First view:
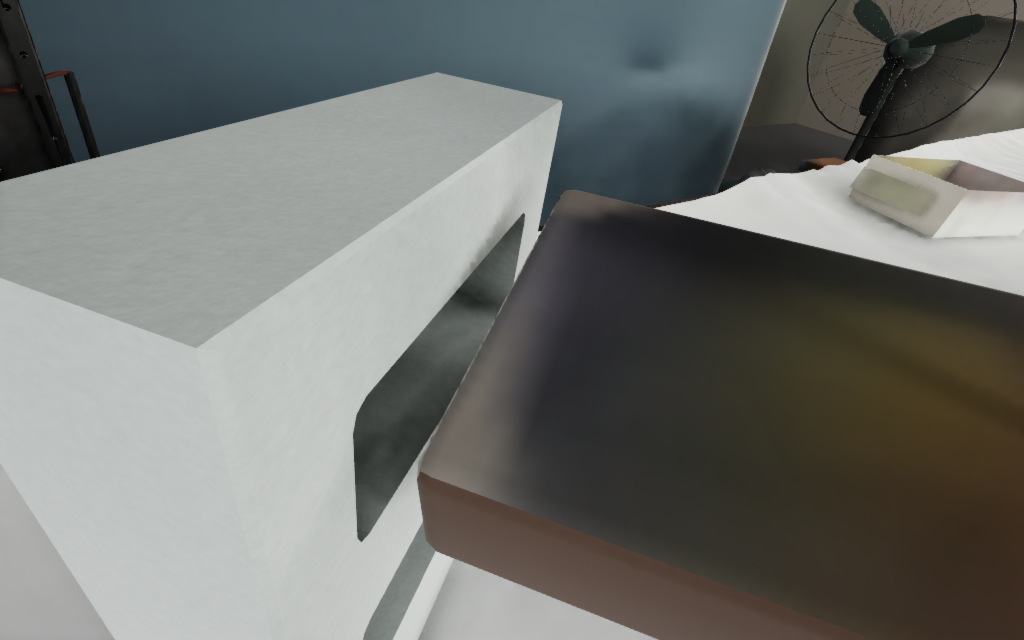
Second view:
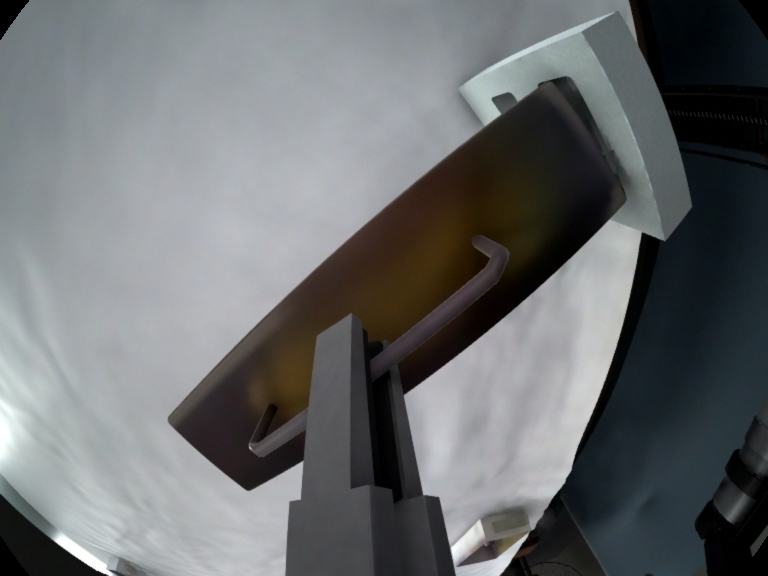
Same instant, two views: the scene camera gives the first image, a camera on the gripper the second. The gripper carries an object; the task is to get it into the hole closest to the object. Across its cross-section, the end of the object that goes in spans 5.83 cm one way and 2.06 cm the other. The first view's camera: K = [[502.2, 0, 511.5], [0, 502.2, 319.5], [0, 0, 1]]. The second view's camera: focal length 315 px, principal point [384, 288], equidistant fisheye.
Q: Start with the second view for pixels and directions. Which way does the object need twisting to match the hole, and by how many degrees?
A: Clockwise, 12°
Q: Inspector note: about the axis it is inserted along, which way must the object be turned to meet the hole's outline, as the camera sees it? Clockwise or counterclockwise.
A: clockwise
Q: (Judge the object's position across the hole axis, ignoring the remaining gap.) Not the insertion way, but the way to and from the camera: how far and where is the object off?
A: 7.4 mm too close to the camera
